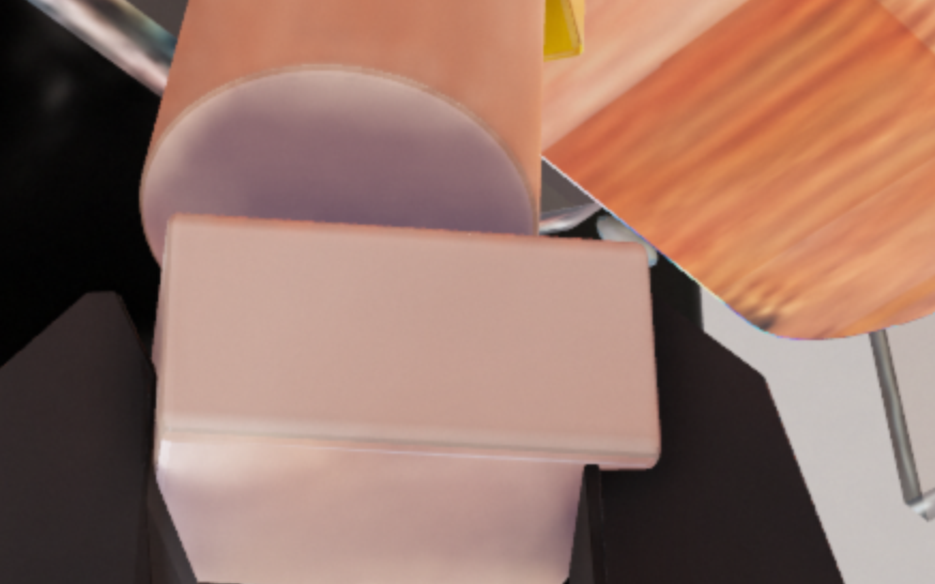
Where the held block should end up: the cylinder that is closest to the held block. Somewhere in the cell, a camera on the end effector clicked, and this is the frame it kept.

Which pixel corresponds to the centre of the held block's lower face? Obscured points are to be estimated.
(376,319)

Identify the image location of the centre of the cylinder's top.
(336,227)

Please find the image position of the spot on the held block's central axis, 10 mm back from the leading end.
(377,459)

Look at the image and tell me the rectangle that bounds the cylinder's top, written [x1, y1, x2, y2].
[138, 67, 538, 368]

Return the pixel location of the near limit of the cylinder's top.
(355,67)

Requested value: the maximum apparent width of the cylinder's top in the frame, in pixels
402

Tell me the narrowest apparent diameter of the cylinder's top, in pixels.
296

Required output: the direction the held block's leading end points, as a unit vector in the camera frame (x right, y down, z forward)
[0.02, -0.87, 0.50]

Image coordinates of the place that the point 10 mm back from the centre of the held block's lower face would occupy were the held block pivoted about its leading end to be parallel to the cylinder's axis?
(363,429)

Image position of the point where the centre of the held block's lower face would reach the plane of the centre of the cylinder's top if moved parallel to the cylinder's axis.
(387,226)

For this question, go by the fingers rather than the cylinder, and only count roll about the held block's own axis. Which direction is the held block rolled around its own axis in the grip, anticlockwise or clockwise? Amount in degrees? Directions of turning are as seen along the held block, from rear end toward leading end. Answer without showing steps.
10.7 degrees clockwise

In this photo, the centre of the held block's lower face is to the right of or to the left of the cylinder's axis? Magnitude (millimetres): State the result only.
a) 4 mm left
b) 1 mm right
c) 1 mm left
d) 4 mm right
d

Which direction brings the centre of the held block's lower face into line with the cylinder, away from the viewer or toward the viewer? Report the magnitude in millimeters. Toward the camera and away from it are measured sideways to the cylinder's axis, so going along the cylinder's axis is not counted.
1 mm away

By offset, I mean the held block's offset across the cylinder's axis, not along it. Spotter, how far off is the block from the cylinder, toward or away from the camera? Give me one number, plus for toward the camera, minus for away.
+1 mm

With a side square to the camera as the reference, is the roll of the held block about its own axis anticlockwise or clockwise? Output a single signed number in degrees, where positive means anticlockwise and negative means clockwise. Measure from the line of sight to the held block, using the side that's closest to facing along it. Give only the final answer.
-8.4

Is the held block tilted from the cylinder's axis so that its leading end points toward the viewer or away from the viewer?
toward

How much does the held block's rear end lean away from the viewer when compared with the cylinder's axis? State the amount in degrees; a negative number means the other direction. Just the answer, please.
+20.1
